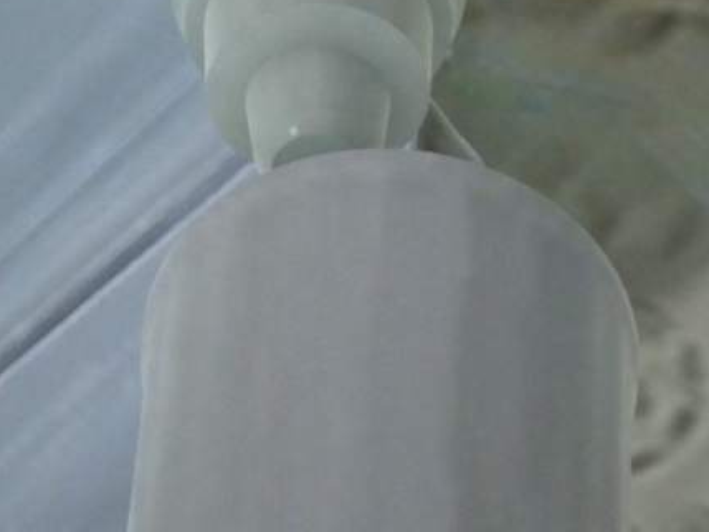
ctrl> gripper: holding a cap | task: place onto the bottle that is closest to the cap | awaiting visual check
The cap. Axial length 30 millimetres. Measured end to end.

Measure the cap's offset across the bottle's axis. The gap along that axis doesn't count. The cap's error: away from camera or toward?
Away from the camera.
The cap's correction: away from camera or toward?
Toward the camera.
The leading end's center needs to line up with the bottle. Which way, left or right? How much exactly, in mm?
3.8 mm left
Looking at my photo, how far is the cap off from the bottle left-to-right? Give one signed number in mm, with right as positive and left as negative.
+3.8 mm
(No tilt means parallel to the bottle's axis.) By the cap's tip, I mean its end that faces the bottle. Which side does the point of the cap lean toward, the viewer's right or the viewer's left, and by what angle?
The viewer's right, 3°
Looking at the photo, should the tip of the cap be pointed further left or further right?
It should be pointed further left.
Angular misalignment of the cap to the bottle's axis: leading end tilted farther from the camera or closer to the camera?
Farther
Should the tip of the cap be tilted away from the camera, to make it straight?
No
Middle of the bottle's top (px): x=317, y=169
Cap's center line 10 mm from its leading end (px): x=380, y=492
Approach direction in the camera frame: [0.00, -0.49, 0.87]
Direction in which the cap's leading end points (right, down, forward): [0.05, -0.39, 0.92]
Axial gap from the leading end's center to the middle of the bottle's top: 11.4 mm
